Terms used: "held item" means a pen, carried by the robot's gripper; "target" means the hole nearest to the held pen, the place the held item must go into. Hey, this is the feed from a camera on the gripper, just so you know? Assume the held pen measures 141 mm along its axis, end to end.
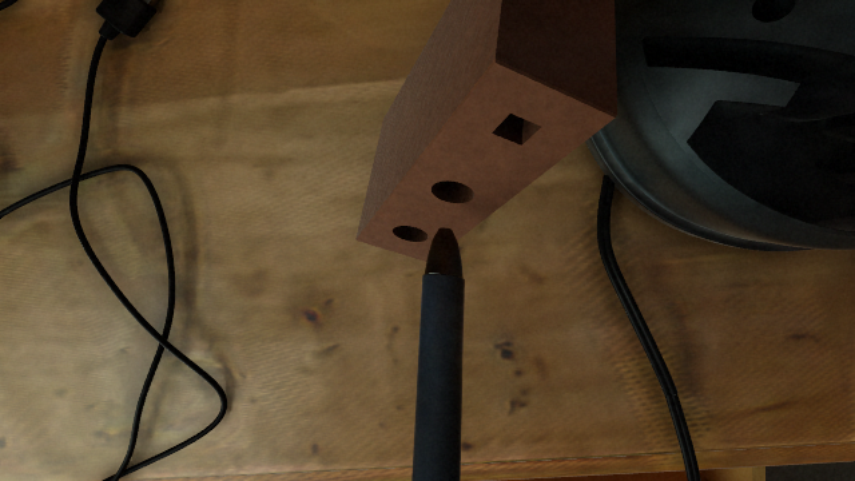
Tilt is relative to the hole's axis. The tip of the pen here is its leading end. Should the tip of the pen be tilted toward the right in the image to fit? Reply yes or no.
yes
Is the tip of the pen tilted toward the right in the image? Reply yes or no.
no
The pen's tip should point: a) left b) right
b
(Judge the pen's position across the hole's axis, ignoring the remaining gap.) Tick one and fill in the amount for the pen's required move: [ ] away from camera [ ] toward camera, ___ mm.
Toward camera, 2.5 mm
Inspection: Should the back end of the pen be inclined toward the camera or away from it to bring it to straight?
The back end should be inclined 7° toward the camera.
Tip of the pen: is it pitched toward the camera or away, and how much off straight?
Toward, 7°
